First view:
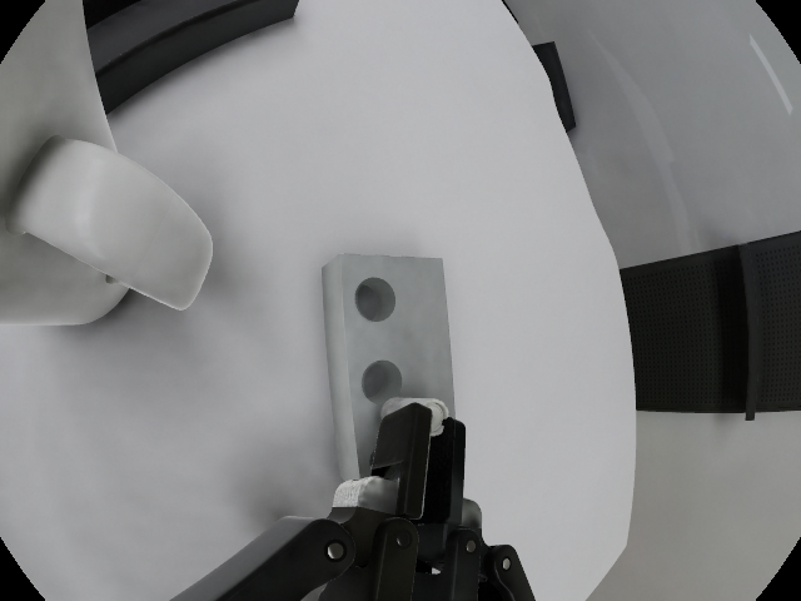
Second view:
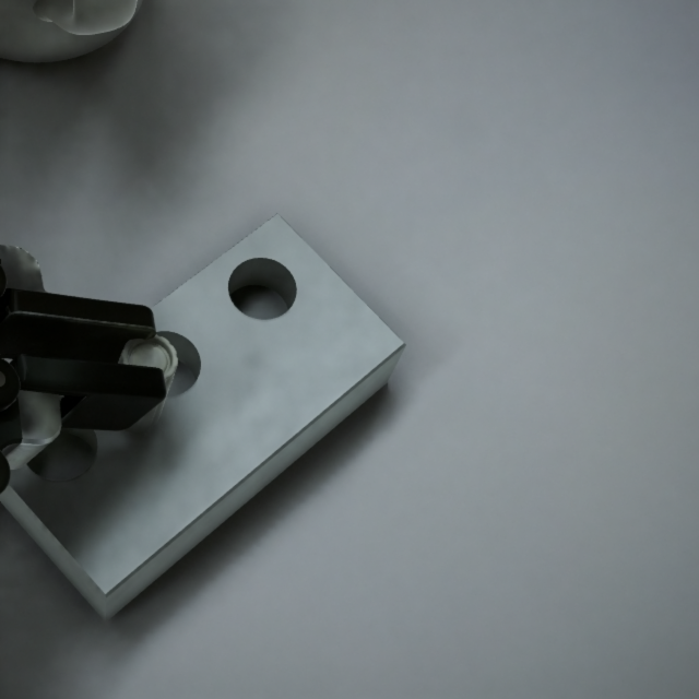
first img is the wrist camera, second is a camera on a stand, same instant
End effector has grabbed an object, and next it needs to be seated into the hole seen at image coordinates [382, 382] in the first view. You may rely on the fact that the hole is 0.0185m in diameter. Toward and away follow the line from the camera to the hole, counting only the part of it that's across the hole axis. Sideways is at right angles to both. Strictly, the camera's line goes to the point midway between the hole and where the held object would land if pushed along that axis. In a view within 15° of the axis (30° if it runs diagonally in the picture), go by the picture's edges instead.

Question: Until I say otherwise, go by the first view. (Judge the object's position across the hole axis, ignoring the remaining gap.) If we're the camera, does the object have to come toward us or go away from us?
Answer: toward us
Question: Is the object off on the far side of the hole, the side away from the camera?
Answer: Yes
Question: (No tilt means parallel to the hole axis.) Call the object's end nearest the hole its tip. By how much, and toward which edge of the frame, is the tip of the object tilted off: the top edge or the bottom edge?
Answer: 8° toward the bottom edge
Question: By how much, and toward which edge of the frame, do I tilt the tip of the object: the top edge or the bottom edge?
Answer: 8° toward the top edge
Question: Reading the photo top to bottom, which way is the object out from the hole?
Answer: Toward the bottom
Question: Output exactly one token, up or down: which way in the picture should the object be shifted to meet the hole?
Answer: up
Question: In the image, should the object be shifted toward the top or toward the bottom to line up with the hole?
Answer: Toward the top
